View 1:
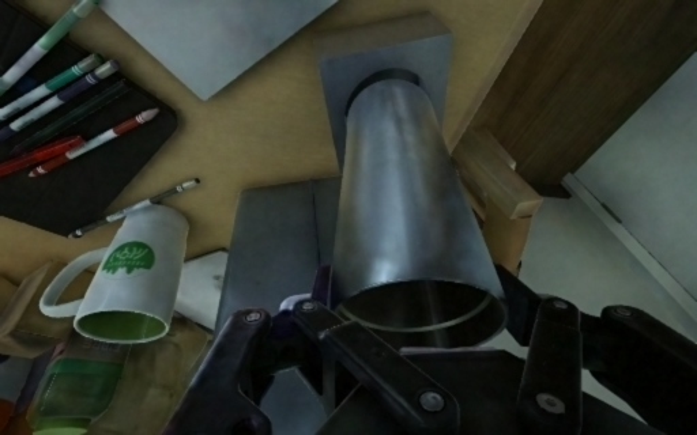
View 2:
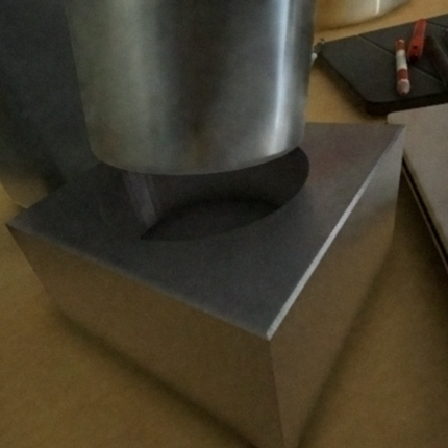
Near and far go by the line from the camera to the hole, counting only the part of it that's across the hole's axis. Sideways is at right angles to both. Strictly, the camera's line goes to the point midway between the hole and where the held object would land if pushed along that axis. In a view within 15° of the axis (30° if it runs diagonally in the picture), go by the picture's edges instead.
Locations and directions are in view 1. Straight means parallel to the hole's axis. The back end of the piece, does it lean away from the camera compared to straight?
No
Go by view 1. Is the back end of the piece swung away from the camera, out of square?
No
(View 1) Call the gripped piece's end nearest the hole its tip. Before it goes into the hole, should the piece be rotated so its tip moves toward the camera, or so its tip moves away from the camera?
It should be rotated so its tip moves toward the camera.
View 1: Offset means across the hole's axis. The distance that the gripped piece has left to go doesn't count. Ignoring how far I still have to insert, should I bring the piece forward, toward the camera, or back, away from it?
I should bring it back.
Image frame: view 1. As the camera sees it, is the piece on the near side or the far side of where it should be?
the near side
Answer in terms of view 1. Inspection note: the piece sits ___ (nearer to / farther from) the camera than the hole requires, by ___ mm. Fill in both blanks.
Nearer to, 1 mm
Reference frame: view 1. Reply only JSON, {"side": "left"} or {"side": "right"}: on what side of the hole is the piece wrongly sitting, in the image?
{"side": "left"}
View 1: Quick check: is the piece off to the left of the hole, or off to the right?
It's off to the left.
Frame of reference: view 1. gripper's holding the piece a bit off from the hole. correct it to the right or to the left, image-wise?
to the right
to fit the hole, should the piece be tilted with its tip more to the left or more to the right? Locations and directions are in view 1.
left
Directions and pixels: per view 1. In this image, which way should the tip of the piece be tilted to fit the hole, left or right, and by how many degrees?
Left, 8.1 degrees
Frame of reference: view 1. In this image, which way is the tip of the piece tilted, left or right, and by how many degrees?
Right, 8.1 degrees
